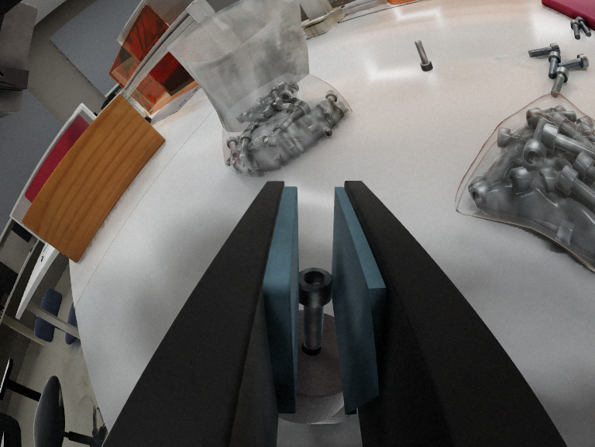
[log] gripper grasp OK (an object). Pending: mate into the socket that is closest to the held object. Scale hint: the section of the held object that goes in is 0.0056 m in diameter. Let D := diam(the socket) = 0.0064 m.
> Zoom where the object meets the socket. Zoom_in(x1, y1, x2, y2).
zoom_in(280, 260, 400, 380)
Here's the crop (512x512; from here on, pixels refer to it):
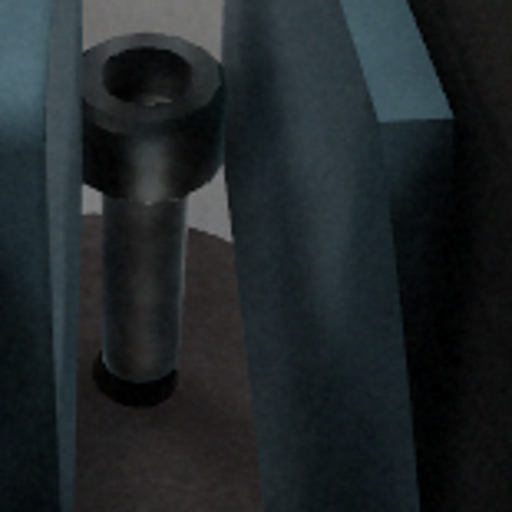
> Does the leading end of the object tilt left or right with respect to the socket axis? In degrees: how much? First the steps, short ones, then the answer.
Leading end at (140, 357)
20 mm back along its center line: (145, 152)
If it were straight, that would be at (196, 152)
The difference has a component of 49.4 px left
At about 16.3 px/mm, that's 49.4 / 16.3 = 3.0 mm
Its rear end leans asin(3.0 / 20) = 9° that way, so its leading end points right
Final answer: right, 9 degrees
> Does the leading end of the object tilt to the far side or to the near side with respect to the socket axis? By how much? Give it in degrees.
far side, 3 degrees
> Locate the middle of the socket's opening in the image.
(134, 374)
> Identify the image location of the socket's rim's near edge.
(125, 406)
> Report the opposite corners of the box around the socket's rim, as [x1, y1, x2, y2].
[92, 341, 177, 408]
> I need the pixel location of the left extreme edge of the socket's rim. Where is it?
(92, 362)
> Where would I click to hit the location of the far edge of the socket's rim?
(143, 343)
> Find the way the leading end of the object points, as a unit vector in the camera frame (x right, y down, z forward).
[0.02, 0.89, 0.45]
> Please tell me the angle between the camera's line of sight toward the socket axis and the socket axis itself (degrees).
40 degrees
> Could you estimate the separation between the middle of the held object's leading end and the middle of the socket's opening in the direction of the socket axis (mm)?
2.3 mm
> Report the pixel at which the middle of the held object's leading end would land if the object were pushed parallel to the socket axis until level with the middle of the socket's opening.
(135, 375)
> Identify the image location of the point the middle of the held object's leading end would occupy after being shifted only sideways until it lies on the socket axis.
(140, 355)
